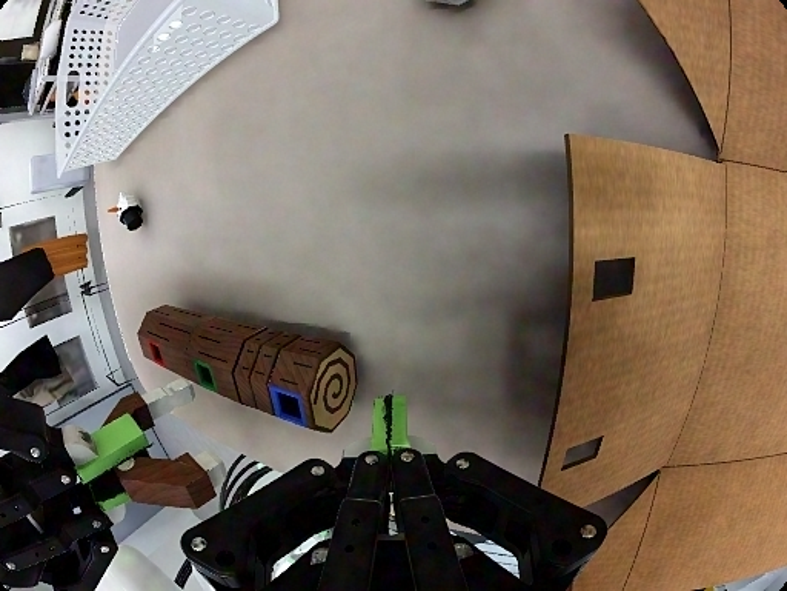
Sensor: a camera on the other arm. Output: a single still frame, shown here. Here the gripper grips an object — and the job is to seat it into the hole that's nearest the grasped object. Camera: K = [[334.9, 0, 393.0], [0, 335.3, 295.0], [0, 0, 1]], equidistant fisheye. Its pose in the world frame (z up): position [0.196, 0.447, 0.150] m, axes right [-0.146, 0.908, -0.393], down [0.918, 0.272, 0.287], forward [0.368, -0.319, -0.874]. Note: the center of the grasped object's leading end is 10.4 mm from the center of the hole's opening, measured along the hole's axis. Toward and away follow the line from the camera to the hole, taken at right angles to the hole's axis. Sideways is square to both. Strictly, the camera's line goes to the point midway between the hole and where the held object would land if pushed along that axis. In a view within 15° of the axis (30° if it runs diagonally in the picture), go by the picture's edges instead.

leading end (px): [191, 387]
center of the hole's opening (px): [204, 376]
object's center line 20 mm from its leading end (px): [164, 399]
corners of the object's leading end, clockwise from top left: [186, 377], [192, 383], [196, 397], [189, 391]
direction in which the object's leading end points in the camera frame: [0.52, -0.24, 0.82]
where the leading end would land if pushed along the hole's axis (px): [203, 380]
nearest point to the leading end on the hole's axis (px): [192, 383]
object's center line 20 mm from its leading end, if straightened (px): [167, 402]
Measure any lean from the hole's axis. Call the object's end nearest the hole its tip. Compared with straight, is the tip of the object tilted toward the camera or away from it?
The tip is tilted 6° toward the camera.
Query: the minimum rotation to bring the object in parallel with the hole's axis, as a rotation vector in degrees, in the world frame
[-8, 1, 0]
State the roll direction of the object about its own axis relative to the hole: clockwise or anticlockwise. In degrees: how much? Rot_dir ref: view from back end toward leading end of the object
Unclear from this view: somewhere between 24 degrees clockwise and 14 degrees anticlockwise. I'd look again from closer, or from another side.
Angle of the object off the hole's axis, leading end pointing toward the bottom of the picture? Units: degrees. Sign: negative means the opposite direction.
+6
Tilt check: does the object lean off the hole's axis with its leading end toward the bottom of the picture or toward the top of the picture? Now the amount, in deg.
down, 6 degrees
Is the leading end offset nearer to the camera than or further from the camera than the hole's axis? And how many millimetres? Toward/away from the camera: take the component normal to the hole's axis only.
Unclear from this view: somewhere between 1 mm nearer and 9 mm further. A closer look or another angle would help.
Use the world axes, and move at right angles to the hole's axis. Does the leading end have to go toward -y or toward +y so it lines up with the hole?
+y
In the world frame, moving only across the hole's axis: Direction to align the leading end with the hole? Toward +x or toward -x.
-x
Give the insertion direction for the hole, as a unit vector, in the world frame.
[0.00, 0.00, -1.00]
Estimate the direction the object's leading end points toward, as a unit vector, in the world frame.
[0.01, 0.14, -0.99]
